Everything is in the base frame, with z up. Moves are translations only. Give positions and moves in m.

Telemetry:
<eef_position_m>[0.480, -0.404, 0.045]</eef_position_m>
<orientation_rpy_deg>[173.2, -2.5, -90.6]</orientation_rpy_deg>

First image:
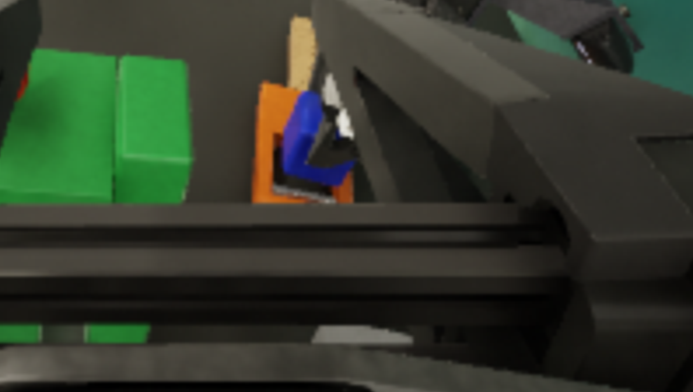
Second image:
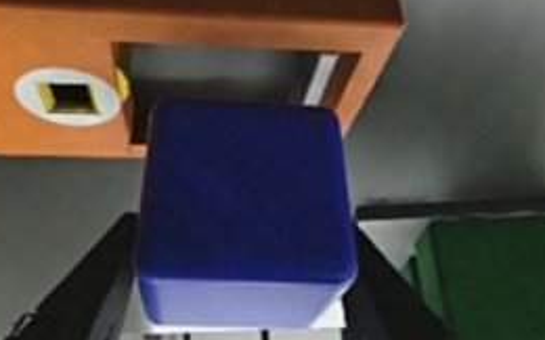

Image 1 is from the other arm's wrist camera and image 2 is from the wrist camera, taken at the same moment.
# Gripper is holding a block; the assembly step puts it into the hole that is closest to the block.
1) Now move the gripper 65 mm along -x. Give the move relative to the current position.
[-0.065, 0.000, 0.000]
